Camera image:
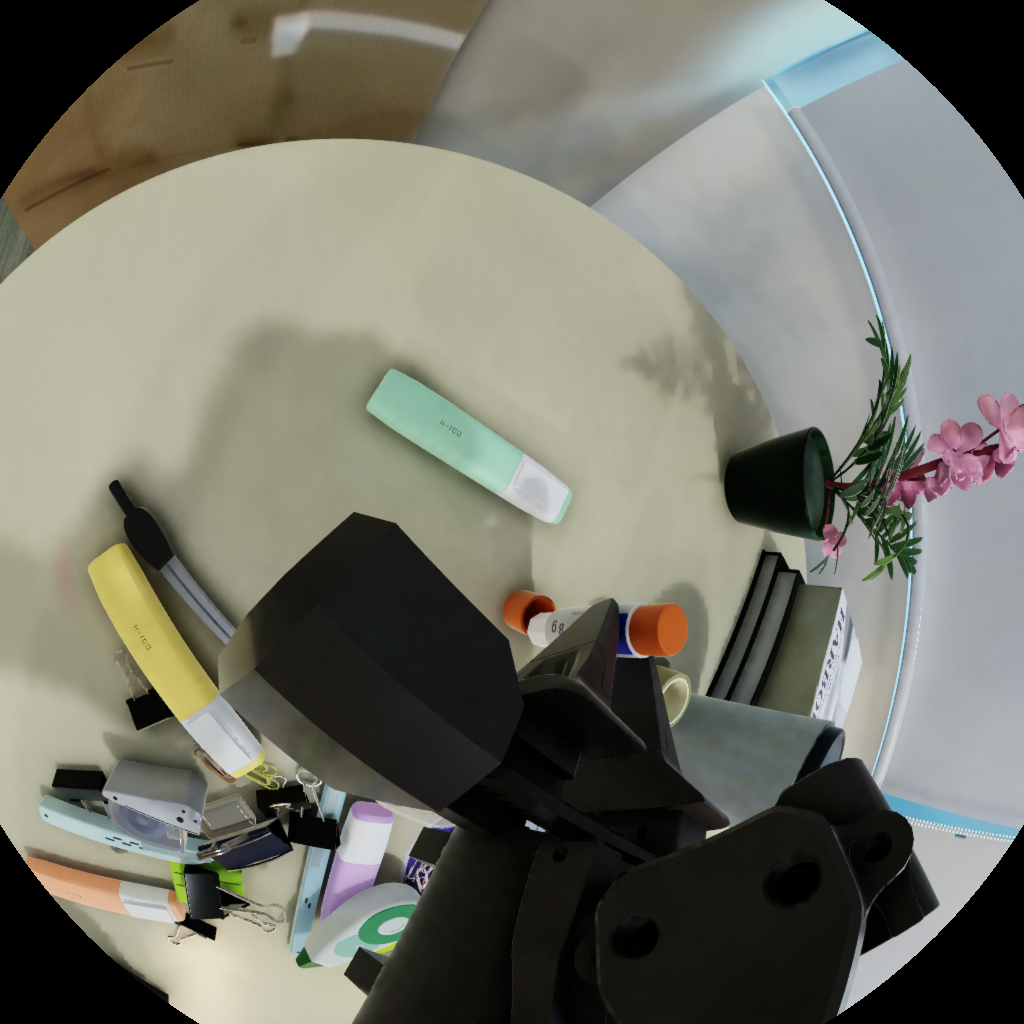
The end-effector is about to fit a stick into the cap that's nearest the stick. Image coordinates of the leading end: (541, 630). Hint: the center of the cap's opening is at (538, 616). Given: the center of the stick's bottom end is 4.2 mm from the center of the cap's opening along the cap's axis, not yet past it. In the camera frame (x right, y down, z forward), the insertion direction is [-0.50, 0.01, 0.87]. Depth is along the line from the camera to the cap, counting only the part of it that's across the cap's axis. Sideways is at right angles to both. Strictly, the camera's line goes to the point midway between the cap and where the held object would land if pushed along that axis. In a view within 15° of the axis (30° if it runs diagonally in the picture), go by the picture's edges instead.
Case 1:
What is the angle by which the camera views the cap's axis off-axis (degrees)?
36

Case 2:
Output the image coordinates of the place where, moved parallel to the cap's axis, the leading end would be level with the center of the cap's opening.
(536, 628)

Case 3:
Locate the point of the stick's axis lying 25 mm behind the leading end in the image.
(575, 630)

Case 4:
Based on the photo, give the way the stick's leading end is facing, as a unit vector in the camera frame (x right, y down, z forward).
[-0.52, 0.22, 0.83]

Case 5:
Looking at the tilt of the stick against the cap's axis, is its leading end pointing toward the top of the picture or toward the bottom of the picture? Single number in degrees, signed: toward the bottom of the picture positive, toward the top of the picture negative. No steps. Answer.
12

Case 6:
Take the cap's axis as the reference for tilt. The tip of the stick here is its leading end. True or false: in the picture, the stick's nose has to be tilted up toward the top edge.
True

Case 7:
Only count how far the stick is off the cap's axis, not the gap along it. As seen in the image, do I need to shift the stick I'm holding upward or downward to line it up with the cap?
upward

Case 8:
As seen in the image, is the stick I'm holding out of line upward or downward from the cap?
downward

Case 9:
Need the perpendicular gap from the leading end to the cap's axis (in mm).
5.8
